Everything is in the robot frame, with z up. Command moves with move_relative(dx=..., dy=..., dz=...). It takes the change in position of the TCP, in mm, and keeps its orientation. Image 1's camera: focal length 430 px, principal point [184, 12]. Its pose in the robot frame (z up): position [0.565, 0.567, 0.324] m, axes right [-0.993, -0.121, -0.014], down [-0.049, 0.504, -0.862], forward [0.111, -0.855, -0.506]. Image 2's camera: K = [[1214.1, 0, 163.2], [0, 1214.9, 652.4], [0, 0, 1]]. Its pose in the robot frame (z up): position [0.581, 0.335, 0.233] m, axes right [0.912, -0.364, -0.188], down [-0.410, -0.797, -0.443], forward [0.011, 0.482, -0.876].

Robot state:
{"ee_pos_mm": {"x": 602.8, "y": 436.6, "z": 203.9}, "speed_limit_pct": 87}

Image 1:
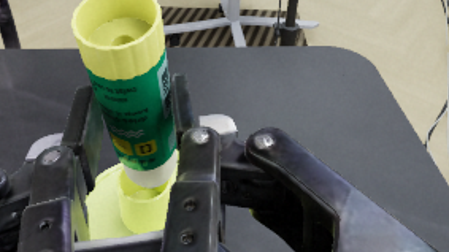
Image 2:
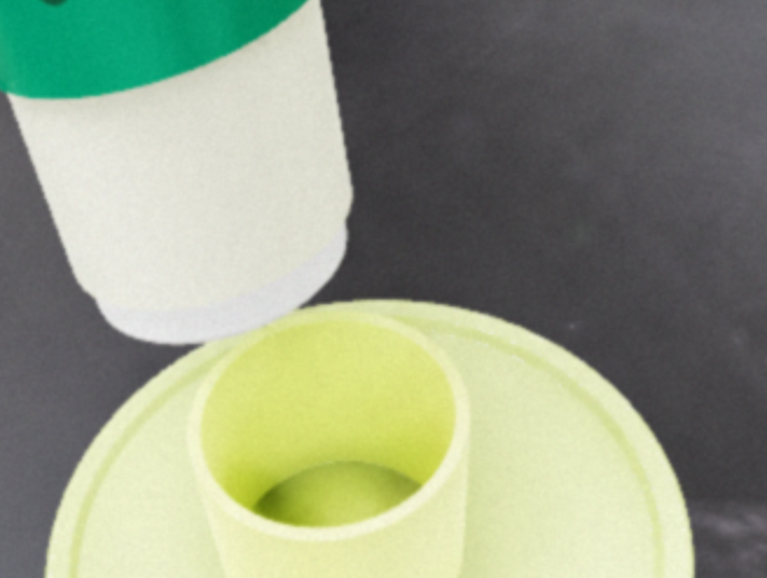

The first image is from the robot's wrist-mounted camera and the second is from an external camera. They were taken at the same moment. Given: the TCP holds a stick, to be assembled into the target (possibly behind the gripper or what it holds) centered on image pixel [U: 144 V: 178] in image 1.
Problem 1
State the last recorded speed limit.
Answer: 87%

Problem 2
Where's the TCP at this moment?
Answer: {"x": 602.8, "y": 436.6, "z": 203.9}
